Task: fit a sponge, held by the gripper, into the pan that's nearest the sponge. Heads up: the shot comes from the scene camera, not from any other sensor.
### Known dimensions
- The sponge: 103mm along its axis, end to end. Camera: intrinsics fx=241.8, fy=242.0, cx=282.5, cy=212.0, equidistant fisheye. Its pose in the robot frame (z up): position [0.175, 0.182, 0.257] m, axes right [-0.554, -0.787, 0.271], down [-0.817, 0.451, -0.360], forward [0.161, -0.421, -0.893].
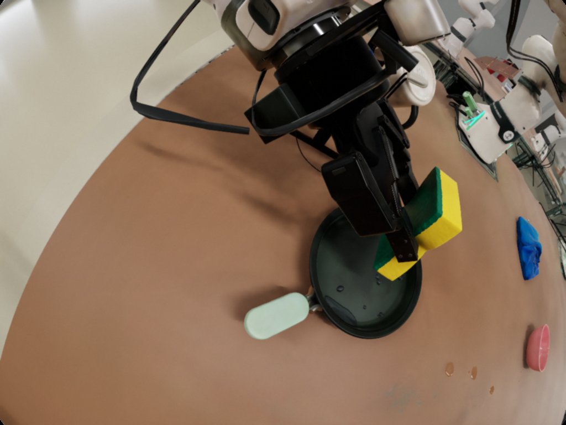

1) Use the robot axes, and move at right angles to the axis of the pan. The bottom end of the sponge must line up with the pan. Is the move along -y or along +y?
+y
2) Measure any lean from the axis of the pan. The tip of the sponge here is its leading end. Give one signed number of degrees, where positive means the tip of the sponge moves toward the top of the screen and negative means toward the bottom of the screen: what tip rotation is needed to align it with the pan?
14.1
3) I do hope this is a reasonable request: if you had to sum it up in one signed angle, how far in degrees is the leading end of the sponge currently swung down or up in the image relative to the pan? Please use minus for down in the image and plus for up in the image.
-14.1°
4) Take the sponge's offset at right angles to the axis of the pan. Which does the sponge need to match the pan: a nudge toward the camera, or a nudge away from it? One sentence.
It needs a nudge toward the camera.
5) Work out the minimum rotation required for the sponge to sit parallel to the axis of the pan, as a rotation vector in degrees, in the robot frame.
[-7, -12, 0]
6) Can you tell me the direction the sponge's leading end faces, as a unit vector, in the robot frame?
[-0.22, 0.12, -0.97]
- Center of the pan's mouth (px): (375, 267)
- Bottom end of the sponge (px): (388, 249)
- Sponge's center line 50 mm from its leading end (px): (415, 225)
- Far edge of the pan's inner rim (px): (416, 252)
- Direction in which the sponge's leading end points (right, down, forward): [-0.24, 0.58, 0.78]
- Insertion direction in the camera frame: [-0.27, 0.36, 0.89]
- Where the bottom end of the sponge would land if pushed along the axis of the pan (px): (378, 252)
